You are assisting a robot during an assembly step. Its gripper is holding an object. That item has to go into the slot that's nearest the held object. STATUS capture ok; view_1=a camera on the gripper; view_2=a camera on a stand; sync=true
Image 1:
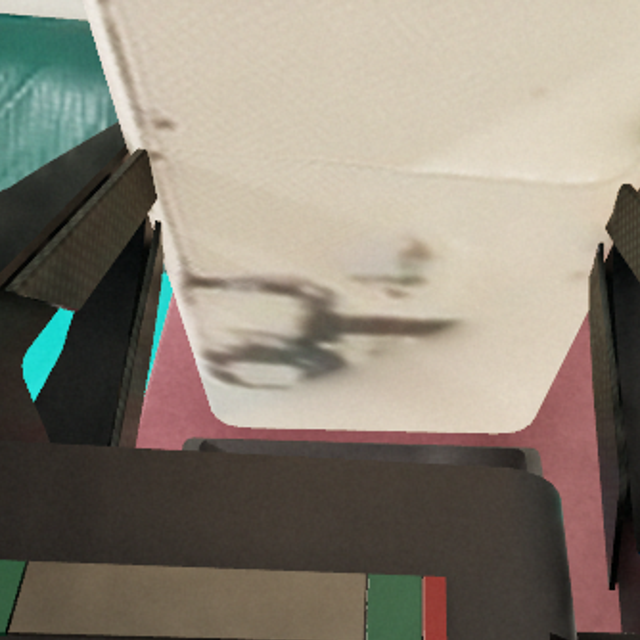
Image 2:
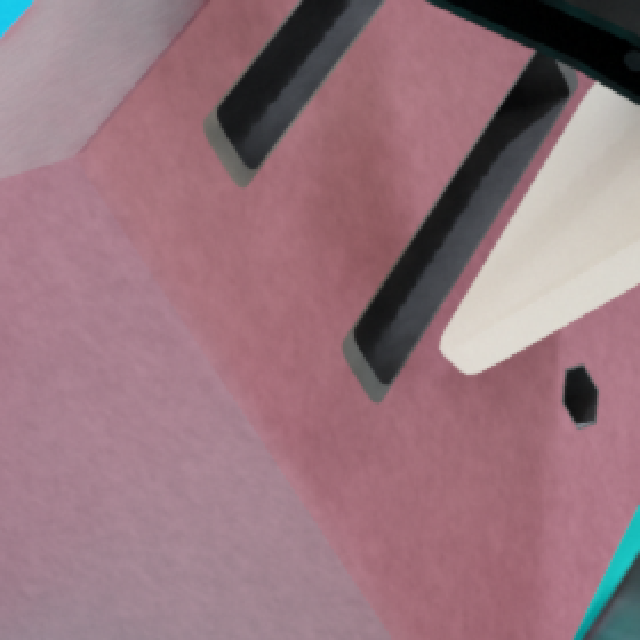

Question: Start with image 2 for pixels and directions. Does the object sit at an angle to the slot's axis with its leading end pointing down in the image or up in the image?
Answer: Down
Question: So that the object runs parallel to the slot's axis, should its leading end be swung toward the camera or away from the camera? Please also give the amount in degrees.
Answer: 9° toward
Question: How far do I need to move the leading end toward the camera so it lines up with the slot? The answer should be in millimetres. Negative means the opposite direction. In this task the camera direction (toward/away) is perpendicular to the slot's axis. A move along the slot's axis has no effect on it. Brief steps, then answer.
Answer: Image 2: leading end at (526, 224), slot at (469, 204)
Image 1: leading end at (375, 421), slot at (365, 460)
Let g be the gap along the axis, d the offset away from image 2's camera, and s the offset downward in image 2
s ≈ 4.8 mm
In image 2 it looks 7.3 mm out along the axis: 0.83 g + 0.55 d = 7.3
In image 1 it looks 1.9 mm across the axis (right is positive): -0.89 d + 0.46 s = 1.9
Solving: g = 8.6 mm, d = 0.3 mm
So: 0.3
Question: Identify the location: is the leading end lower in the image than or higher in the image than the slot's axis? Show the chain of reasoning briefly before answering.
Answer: Leading end at (526, 224), slot at (469, 204)
Gap along the axis ≈ 8.5 mm
Pushed straight in, it lands at (478, 235)
Its miss has a component of 32.3 px down in the image
Scale that way ≈ 6.8 px/mm
Offset = 32.3 / 6.8 = 4.8 mm
So: Lower
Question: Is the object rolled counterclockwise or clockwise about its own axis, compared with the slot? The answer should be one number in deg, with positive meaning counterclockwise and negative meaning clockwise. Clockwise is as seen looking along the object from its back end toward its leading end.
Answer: 1
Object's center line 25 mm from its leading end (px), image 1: (381, 366)
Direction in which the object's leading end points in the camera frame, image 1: [-0.12, 0.45, 0.89]
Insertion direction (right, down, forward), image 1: [-0.10, 0.70, 0.71]
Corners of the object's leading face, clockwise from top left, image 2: (587, 85), (613, 112), (458, 380), (428, 350)
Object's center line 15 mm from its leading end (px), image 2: (598, 178)
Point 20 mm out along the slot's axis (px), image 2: (587, 175)
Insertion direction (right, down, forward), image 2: [-0.69, 0.13, 0.71]
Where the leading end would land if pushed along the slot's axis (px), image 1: (374, 446)
